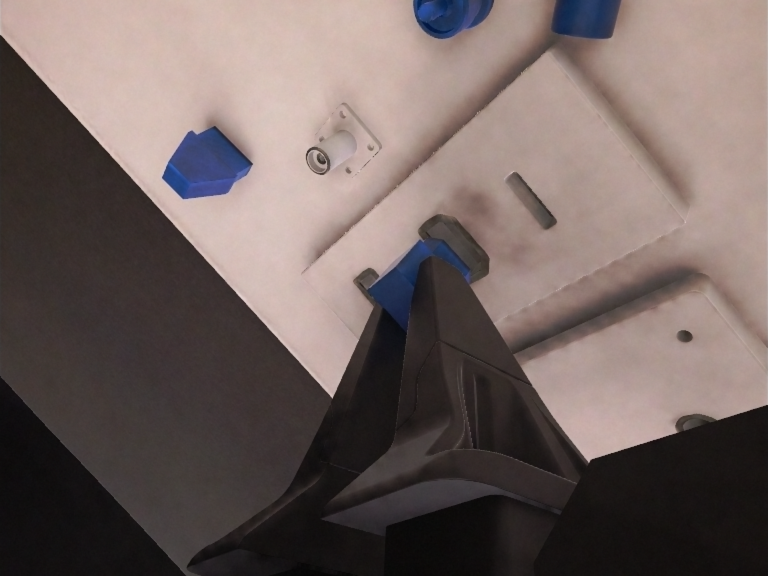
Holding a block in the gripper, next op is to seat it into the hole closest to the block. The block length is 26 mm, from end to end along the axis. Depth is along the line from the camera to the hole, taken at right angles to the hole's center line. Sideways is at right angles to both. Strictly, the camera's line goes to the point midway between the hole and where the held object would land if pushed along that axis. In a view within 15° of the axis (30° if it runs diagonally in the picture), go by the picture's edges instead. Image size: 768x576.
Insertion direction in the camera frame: [0.49, -0.52, 0.69]
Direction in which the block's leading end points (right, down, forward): [0.44, -0.49, 0.75]
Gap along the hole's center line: 8.3 mm
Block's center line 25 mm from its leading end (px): (410, 309)
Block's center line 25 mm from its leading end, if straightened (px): (404, 312)
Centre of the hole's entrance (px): (456, 248)
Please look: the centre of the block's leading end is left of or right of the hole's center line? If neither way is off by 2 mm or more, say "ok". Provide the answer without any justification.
ok
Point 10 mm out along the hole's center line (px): (441, 265)
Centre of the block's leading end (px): (446, 262)
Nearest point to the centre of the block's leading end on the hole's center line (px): (444, 262)
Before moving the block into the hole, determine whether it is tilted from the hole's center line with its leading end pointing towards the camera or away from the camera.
Away
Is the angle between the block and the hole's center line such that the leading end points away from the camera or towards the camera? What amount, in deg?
Away, 5°
